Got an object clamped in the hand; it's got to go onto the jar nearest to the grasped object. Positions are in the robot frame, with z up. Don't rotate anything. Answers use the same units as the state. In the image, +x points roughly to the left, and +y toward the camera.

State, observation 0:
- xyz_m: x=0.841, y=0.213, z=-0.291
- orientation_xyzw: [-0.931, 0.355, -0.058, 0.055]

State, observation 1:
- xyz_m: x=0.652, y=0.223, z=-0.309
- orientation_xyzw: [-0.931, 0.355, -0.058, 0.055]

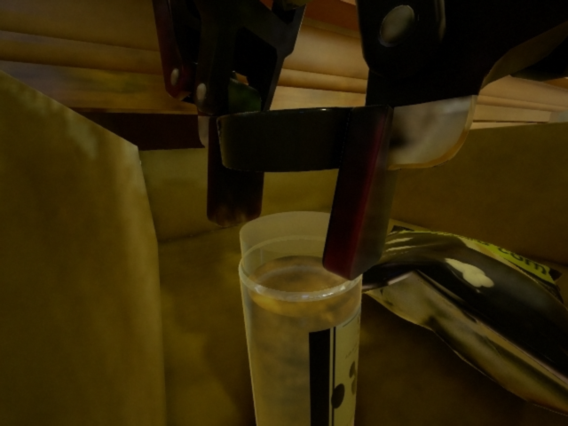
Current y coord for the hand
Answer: 0.223 m
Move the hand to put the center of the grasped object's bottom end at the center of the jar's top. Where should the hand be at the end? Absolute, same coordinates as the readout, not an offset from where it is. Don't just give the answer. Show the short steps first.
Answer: Now at x=0.652, y=0.223, z=-0.309
Move by x=0.000, y=0.000, z=-0.022
x: 0.652 + 0.000 = 0.652
y: 0.223 + 0.000 = 0.223
z: -0.309 - 0.022 = -0.331
=> x=0.652, y=0.223, z=-0.331
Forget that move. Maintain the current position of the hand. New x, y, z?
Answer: x=0.652, y=0.223, z=-0.309
